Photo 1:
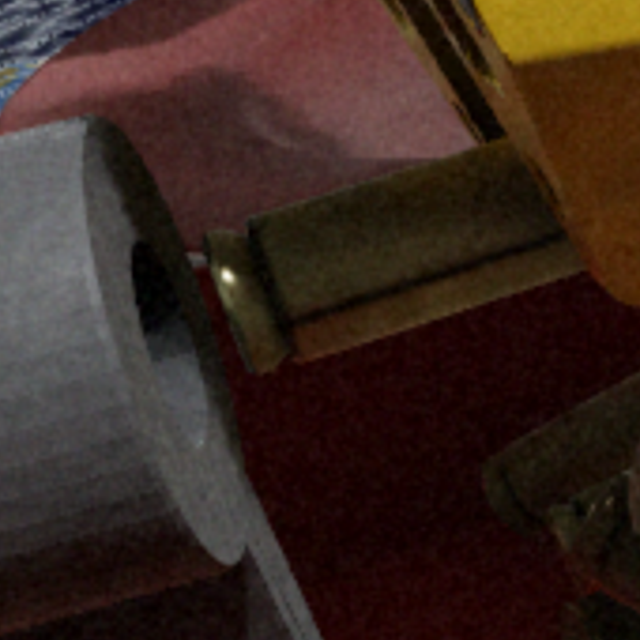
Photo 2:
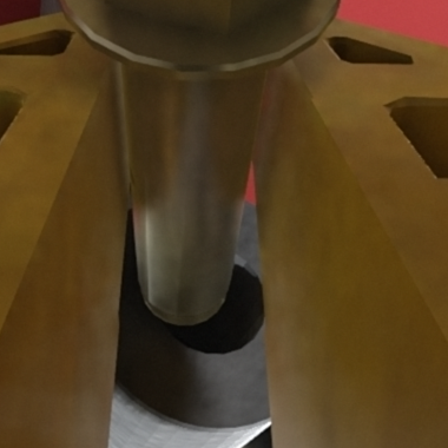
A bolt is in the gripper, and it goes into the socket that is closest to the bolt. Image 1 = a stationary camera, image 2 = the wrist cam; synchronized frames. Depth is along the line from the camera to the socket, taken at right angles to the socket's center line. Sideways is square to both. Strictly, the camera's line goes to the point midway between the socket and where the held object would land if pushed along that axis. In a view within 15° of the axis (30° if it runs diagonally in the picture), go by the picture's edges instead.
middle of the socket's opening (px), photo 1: [170, 342]
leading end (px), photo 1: [223, 307]
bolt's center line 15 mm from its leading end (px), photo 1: [425, 242]
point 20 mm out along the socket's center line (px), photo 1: [450, 268]
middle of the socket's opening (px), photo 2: [210, 296]
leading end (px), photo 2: [184, 285]
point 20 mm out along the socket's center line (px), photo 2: [256, 225]
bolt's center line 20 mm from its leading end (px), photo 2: [187, 205]
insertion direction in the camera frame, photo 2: [-0.21, 0.57, 0.79]
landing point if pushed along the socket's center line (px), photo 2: [178, 295]
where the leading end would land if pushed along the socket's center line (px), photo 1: [176, 319]
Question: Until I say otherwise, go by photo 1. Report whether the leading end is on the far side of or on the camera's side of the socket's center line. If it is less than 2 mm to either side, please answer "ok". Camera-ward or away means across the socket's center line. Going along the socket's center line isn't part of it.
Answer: far side
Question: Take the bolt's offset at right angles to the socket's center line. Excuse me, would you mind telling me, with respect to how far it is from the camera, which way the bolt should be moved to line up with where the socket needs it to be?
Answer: Nearer the camera
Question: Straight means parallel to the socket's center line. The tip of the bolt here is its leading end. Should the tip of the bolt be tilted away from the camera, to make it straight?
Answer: Yes
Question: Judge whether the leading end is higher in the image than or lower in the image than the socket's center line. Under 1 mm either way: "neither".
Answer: higher
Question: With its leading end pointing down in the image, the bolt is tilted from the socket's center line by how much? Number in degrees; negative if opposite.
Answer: 3
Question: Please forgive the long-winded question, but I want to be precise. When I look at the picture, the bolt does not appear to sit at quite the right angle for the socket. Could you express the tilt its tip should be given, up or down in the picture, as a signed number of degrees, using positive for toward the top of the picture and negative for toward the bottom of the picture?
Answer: +3°
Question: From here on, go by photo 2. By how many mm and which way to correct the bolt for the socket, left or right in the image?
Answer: 4 mm right
